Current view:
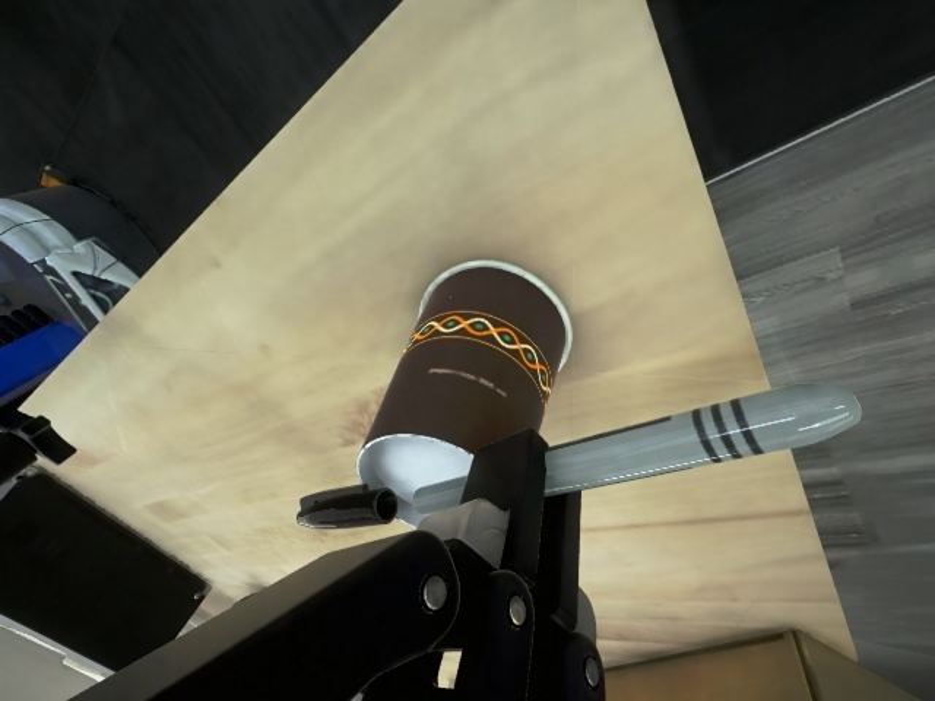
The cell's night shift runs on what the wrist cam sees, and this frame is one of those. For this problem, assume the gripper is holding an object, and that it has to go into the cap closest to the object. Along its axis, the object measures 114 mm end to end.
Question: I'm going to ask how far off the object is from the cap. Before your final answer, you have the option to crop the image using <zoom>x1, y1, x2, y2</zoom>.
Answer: <zoom>300, 420, 490, 610</zoom>
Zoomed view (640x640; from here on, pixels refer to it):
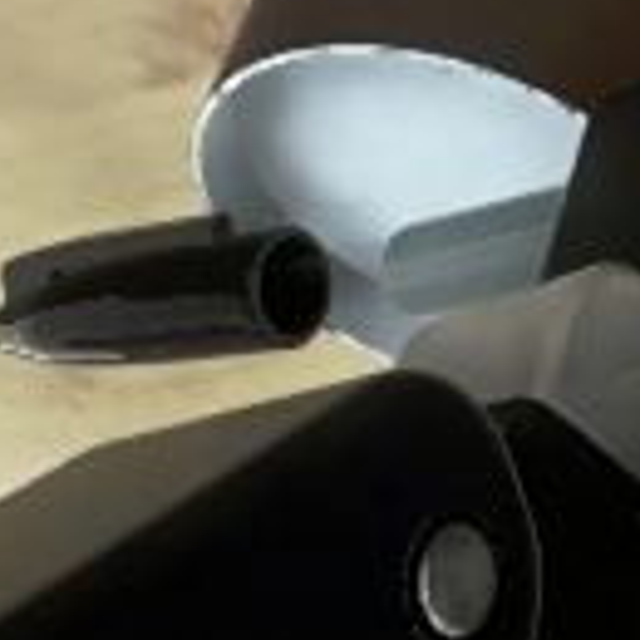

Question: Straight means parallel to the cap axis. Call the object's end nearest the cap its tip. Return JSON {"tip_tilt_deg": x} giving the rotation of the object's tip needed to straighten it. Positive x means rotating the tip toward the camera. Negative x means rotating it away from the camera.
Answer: {"tip_tilt_deg": 10}

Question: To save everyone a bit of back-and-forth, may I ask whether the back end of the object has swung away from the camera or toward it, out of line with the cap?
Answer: Toward

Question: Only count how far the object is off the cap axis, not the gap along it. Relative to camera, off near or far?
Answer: Near

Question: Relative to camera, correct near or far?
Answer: Far

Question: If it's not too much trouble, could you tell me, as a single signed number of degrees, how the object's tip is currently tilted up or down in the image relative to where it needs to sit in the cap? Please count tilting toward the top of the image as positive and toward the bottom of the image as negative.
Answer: -3°

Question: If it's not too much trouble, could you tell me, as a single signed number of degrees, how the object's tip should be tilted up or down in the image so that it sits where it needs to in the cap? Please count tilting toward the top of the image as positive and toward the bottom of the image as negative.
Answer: +3°

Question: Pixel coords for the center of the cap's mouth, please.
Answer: (293, 285)

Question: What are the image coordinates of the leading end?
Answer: (417, 269)

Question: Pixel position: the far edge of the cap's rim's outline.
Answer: (326, 281)

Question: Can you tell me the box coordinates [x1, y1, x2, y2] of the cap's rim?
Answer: [258, 237, 326, 336]

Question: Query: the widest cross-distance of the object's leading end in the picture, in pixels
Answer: 93 px

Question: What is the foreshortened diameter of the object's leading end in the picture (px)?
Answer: 67 px

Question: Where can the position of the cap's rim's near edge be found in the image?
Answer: (258, 290)

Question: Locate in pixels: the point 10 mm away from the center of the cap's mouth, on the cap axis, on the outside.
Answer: (360, 276)

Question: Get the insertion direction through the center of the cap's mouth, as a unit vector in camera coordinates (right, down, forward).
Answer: [-0.82, 0.30, 0.48]

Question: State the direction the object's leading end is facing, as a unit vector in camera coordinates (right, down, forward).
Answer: [-0.71, 0.38, 0.59]

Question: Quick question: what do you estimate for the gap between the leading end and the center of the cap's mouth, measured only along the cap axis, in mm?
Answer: 19.7 mm

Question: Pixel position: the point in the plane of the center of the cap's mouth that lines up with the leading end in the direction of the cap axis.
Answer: (278, 289)

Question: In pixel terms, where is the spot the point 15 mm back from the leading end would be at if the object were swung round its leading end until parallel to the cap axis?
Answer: (536, 252)

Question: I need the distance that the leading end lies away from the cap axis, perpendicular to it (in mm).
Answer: 2.3 mm
